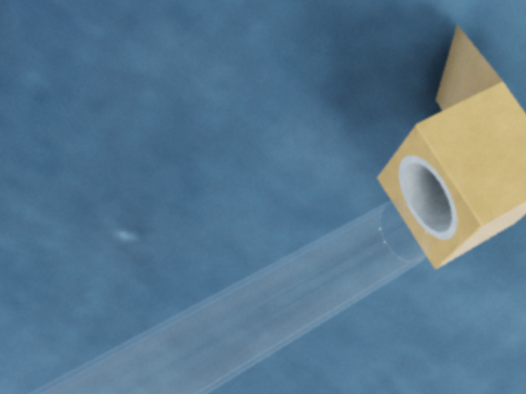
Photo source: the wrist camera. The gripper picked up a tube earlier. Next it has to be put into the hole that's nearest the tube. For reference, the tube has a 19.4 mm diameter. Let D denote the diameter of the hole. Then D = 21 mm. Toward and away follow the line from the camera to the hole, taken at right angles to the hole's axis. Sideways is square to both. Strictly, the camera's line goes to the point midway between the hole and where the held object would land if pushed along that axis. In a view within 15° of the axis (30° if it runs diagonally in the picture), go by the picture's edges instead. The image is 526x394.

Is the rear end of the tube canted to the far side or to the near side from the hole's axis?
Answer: near side
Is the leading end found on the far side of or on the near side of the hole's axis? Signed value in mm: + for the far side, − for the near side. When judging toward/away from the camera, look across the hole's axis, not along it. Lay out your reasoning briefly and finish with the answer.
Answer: Leading end at (404, 231), hole at (426, 197)
Gap along the axis ≈ 4.7 mm
Pushed straight in, it lands at (417, 224)
Its miss has a component of 21.7 px to the far side
Scale that way ≈ 1.65 px/mm
Offset = 21.7 / 1.65 = 13.2 mm
So: 13.2
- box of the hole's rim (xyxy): [403, 162, 451, 232]
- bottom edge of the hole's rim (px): (445, 231)
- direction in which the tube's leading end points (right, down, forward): [0.69, -0.28, 0.66]
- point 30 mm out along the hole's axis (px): (337, 245)
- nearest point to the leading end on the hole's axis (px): (413, 204)
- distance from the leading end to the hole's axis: 14.2 mm
